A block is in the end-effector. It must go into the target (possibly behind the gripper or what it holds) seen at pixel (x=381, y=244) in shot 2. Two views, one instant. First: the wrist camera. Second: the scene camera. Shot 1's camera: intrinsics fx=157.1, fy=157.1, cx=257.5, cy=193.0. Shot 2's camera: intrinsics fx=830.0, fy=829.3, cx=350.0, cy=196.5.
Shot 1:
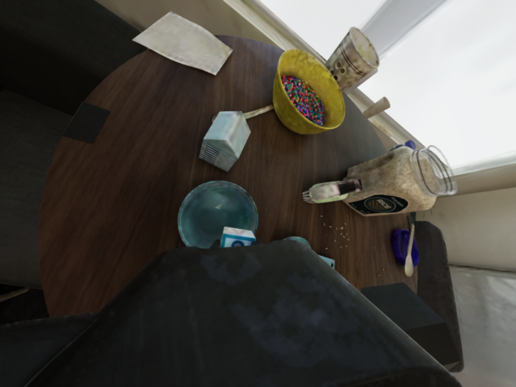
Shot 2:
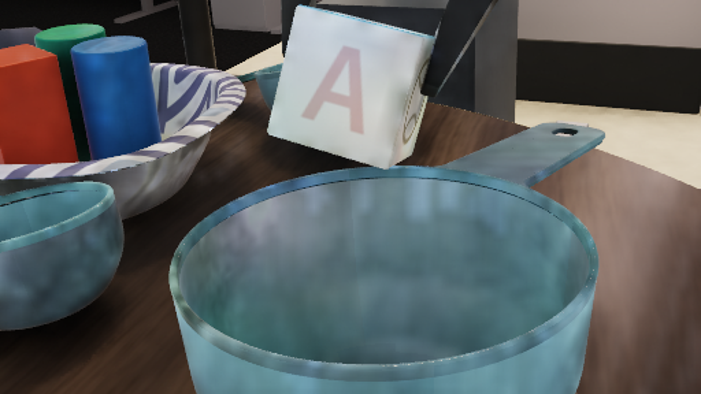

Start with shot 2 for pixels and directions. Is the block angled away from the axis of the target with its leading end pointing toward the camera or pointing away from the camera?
toward
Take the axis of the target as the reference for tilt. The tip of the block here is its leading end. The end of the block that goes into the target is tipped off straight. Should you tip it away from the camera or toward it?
away
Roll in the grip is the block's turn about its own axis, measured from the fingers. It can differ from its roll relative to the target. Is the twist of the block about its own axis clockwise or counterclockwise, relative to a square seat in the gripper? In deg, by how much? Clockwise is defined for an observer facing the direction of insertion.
clockwise, 12°
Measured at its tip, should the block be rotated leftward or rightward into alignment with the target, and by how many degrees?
Rightward, 17°
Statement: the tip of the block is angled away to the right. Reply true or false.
false
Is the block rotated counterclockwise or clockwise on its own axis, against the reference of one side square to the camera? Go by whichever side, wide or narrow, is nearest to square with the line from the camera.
clockwise
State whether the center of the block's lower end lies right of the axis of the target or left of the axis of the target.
left
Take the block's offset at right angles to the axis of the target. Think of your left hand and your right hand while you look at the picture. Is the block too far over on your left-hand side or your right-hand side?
It's too far over on the left-hand side.
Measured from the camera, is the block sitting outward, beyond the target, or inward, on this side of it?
Outward
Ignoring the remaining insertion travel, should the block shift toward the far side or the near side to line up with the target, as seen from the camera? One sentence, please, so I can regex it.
It should shift toward the near side.
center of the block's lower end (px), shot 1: (235, 242)
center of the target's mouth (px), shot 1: (222, 217)
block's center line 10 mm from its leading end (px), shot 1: (236, 245)
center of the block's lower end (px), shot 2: (342, 145)
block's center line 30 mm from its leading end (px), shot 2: (374, 22)
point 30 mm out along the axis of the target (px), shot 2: (375, 112)
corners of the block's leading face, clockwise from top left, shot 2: (264, 134), (305, 124), (412, 156), (387, 171)
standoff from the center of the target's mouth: 1.23 cm
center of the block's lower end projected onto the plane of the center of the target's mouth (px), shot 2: (345, 192)
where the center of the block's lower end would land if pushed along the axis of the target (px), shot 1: (232, 242)
